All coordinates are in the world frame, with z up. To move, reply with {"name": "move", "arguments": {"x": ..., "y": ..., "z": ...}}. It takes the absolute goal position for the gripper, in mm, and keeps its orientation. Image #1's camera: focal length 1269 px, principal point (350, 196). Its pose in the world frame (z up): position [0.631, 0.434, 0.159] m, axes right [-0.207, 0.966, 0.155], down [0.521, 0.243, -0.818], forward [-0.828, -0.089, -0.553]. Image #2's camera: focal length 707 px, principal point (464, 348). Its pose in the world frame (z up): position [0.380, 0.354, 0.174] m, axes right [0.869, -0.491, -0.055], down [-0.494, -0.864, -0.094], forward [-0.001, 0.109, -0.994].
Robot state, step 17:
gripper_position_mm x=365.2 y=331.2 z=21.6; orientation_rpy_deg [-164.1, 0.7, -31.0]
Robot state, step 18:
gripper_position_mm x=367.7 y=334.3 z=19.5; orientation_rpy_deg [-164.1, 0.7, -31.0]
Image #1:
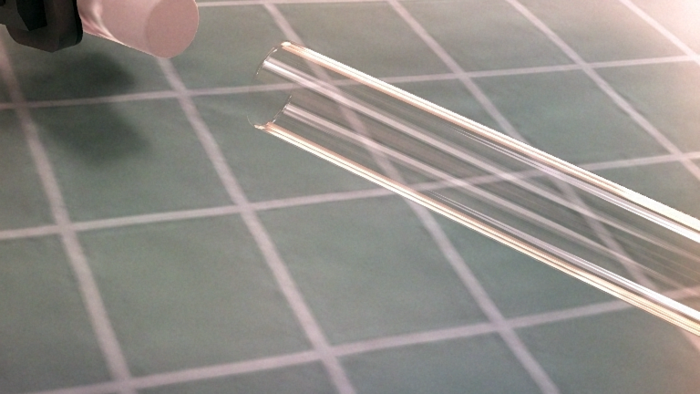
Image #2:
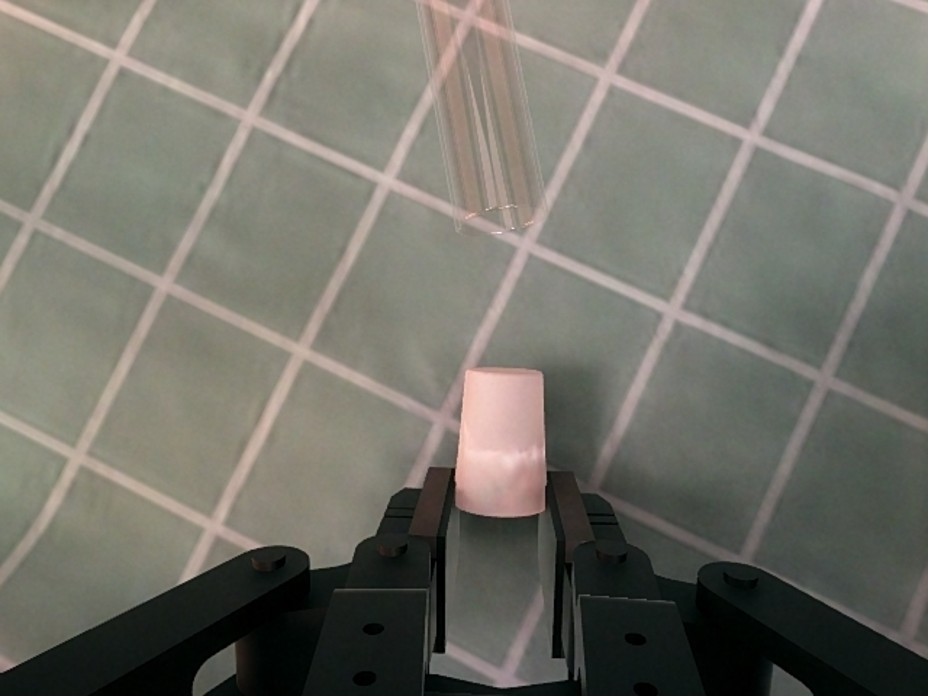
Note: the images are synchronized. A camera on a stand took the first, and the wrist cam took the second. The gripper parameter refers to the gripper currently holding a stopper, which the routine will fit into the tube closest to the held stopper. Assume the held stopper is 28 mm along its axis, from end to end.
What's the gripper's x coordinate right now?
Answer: 367.7
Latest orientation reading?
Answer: [-164.1, 0.7, -31.0]
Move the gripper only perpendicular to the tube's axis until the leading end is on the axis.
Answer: {"name": "move", "arguments": {"x": 372.4, "y": 332.6, "z": 19.5}}
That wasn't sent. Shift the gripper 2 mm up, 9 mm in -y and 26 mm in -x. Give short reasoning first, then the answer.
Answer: Now at x=367.7 y=334.3 z=19.5
Move by x=-26.0 y=-9.0 z=2.0
x: 367.7 - 26.0 = 341.7
y: 334.3 - 9.0 = 325.3
z: 19.5 + 2.0 = 21.5
So: {"name": "move", "arguments": {"x": 341.7, "y": 325.3, "z": 21.5}}
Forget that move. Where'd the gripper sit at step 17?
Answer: x=365.2 y=331.2 z=21.6
